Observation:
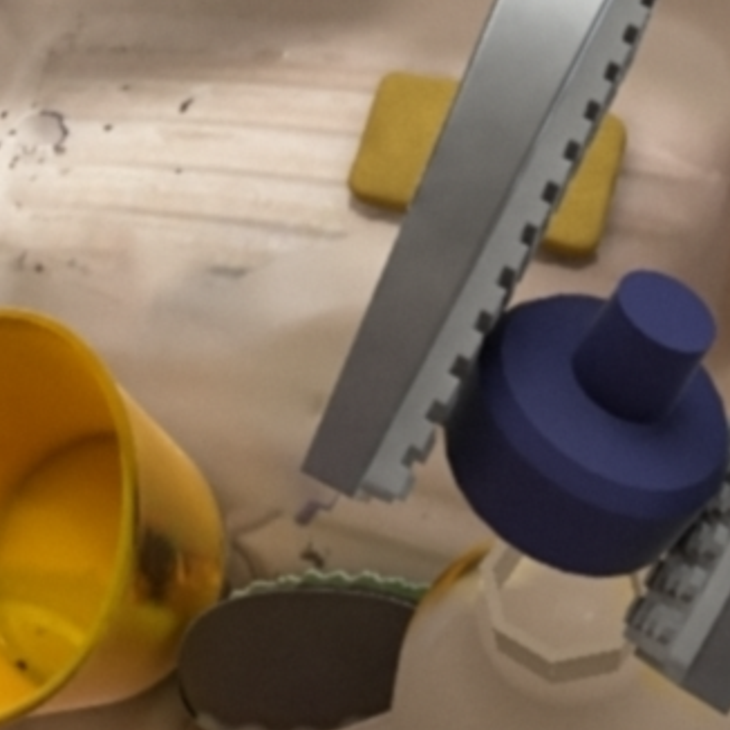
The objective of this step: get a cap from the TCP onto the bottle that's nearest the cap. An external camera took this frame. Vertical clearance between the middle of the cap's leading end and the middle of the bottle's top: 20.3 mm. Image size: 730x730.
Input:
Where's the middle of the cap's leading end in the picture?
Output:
[567, 464]
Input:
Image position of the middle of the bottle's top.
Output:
[566, 578]
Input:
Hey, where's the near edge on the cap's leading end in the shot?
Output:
[581, 576]
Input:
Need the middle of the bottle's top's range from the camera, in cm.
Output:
12.6 cm
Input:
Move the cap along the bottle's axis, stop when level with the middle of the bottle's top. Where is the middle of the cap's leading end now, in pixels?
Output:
[573, 559]
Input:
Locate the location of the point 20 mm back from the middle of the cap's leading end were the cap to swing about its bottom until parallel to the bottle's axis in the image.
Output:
[556, 336]
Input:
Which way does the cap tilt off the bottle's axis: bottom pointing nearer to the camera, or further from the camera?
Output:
Nearer
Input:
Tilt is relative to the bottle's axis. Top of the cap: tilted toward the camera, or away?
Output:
Away
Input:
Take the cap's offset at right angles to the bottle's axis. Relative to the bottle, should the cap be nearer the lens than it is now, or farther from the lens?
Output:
Nearer
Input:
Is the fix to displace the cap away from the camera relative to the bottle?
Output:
No
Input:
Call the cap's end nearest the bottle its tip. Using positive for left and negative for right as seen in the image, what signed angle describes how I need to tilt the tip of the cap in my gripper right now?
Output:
-25°
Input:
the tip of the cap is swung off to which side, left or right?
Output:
left
